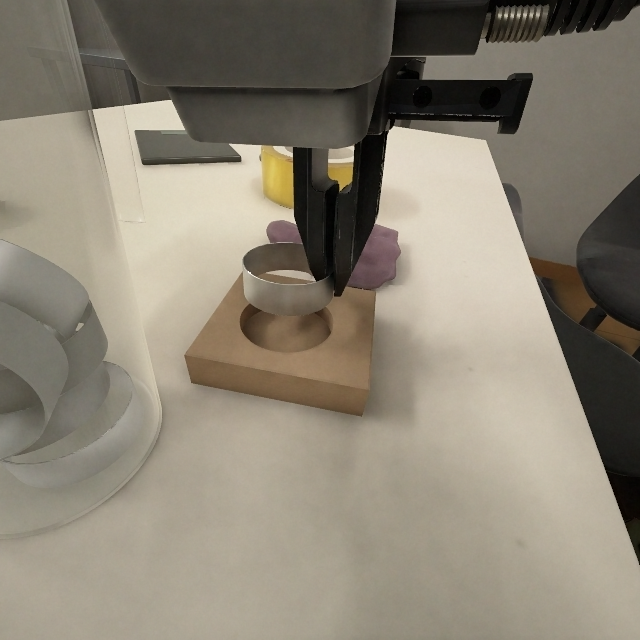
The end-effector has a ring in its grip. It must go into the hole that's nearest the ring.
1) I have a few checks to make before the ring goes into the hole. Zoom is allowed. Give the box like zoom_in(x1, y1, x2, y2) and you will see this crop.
zoom_in(190, 220, 370, 400)
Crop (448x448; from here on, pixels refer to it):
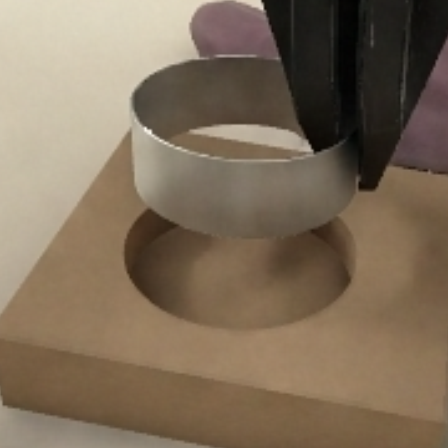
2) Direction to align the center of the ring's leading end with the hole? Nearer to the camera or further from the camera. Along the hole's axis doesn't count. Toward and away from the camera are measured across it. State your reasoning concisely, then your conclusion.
Bottom at (246, 175), hole at (242, 247)
Gap along the axis ≈ 12.6 mm
Pushed straight in, it lands at (245, 221)
Its miss has a component of 25.7 px further from the camera
Scale that way ≈ 2.83 px/mm
Offset = 25.7 / 2.83 = 9.1 mm
So: Nearer
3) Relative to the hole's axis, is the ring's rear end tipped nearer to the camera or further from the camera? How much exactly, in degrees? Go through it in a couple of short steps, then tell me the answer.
If it were straight, the ring would be seen about 55° from end-on
It's seen about 59° from end-on
Its rear end leans 59 - 55 = 4° further from the camera, so its bottom points nearer to the camera
So: Further, 4°
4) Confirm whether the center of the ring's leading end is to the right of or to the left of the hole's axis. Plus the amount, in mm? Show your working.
Bottom at (246, 175), hole at (242, 247)
Gap along the axis ≈ 12.6 mm
Pushed straight in, it lands at (245, 221)
Its miss has a component of 2.4 px to the right
Scale that way ≈ 4.54 px/mm
Offset = 2.4 / 4.54 = 0.5 mm
So: Right, 0.5 mm
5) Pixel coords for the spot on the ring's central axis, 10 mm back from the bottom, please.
(248, 134)
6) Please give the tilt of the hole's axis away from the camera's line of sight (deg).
50°
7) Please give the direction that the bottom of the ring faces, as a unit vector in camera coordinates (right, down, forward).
[-0.08, 0.80, 0.59]
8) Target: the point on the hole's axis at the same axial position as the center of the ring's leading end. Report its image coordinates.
(243, 200)
